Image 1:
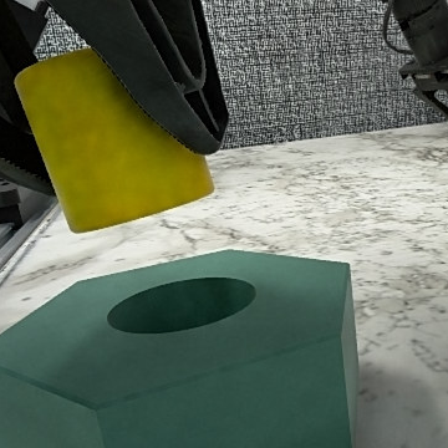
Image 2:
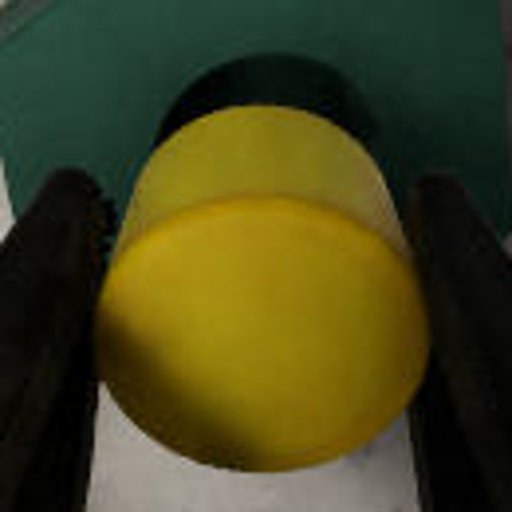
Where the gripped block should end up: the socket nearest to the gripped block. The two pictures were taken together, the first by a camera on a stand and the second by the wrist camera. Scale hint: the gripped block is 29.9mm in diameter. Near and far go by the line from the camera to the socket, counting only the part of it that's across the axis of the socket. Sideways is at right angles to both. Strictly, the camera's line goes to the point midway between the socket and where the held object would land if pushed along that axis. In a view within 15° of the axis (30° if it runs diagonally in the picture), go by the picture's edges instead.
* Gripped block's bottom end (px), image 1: (146, 212)
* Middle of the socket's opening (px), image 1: (183, 302)
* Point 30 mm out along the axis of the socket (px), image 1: (158, 164)
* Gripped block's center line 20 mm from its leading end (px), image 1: (113, 117)
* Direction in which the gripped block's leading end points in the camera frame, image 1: [0.26, 0.94, 0.21]
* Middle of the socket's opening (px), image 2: (268, 162)
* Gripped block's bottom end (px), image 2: (261, 221)
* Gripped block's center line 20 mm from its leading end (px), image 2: (261, 297)
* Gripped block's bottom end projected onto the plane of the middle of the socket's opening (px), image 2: (233, 162)
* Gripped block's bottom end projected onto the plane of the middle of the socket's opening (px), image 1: (163, 301)
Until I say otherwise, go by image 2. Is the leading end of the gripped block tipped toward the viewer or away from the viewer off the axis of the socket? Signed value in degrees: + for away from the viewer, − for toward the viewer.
6
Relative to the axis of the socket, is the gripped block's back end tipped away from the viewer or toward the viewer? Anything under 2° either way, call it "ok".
Toward
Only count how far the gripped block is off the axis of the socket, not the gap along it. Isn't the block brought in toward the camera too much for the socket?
Yes
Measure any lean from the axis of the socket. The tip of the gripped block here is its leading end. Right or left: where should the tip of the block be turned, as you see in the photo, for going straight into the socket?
left
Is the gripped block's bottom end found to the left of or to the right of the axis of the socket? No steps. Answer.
Left
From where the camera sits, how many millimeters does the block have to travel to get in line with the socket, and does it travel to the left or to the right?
4 mm, to the right
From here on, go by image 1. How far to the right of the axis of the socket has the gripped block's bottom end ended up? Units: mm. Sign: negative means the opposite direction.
-4
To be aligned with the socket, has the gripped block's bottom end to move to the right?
Yes
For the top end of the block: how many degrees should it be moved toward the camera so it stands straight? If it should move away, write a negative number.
+7°
